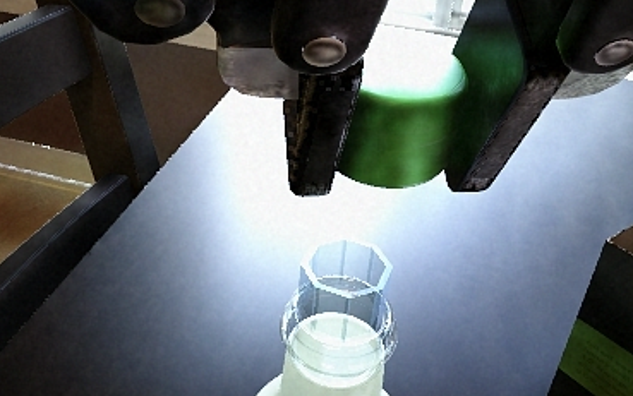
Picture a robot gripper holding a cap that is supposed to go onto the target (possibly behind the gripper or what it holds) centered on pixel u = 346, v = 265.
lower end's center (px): (382, 146)
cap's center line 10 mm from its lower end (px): (390, 102)
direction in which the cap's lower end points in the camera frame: [-0.09, 0.77, 0.63]
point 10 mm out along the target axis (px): (351, 230)
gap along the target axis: 34 mm
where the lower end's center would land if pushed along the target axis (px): (363, 279)

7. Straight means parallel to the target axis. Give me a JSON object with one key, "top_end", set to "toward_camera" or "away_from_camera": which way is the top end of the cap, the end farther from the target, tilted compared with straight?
{"top_end": "toward_camera"}

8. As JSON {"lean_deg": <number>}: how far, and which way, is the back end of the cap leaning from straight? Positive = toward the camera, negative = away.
{"lean_deg": 5}

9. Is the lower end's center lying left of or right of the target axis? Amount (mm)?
4 mm right

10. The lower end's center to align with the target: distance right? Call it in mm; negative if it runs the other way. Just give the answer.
-4

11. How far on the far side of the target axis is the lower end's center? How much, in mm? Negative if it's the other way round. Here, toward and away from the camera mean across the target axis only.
-4

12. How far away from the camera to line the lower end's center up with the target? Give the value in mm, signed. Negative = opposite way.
+4
